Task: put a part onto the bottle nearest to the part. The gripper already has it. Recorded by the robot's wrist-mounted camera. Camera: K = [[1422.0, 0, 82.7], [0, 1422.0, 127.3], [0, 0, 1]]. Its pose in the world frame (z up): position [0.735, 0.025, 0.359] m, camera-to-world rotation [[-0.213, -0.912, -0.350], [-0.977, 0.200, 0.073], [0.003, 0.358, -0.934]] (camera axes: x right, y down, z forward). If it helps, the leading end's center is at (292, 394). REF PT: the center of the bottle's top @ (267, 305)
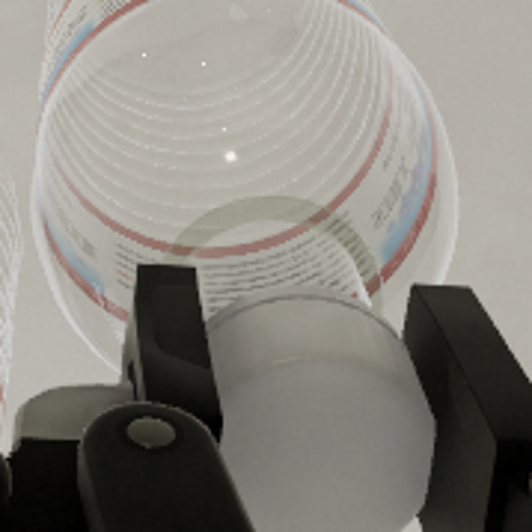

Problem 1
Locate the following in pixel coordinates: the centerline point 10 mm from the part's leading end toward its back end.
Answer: (305, 442)
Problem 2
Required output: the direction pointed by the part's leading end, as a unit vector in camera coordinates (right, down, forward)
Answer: [-0.01, -0.34, 0.94]
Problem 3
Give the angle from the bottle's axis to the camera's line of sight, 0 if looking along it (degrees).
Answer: 29
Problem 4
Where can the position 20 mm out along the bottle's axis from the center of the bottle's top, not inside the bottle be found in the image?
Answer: (289, 388)
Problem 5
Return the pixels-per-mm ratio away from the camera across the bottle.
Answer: 6.9
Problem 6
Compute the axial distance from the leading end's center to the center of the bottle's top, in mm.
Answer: 18.7
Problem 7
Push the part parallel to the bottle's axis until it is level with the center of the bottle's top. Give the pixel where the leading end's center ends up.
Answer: (272, 317)
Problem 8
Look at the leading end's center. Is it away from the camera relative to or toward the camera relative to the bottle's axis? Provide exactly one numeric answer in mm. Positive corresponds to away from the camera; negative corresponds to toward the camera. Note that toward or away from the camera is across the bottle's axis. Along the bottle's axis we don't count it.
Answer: 1.8
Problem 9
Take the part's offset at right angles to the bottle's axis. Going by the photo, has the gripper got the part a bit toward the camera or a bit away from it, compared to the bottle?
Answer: A bit away from the camera, 1.8 mm.
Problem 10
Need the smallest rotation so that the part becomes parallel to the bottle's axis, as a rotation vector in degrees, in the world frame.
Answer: [0, -1, 0]
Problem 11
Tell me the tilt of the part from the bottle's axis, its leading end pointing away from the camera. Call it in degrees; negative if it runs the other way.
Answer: 1
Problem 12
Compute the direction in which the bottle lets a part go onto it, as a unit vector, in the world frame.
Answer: [0.00, 0.00, -1.00]
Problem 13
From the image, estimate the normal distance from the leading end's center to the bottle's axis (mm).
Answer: 1.8
